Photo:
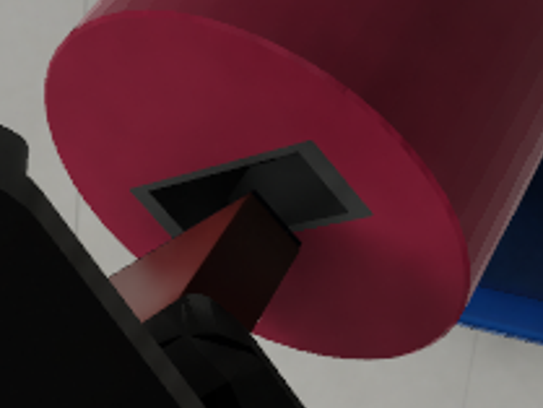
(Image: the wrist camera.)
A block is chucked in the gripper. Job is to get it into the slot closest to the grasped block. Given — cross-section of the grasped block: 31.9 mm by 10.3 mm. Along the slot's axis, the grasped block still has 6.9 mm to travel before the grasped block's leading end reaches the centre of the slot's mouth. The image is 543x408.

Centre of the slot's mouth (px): [243, 201]
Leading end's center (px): [201, 260]
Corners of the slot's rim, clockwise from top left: [147, 191], [298, 151], [349, 212], [195, 244]
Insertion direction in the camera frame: [0.48, -0.65, 0.59]
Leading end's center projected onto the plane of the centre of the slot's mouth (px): [226, 224]
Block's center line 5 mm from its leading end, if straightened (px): [183, 286]
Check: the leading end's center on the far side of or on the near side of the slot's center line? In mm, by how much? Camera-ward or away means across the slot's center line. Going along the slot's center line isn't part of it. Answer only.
7.5 mm to the far side
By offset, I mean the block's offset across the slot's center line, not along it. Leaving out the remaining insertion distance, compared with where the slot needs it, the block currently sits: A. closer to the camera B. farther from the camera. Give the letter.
B
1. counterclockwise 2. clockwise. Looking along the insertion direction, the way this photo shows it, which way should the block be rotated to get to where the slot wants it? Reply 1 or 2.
2
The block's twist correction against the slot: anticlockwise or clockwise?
The twist correction is clockwise.
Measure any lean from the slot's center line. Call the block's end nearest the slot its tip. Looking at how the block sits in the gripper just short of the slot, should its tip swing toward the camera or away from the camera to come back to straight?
Its tip should swing 16° toward the camera.
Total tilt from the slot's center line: 16°
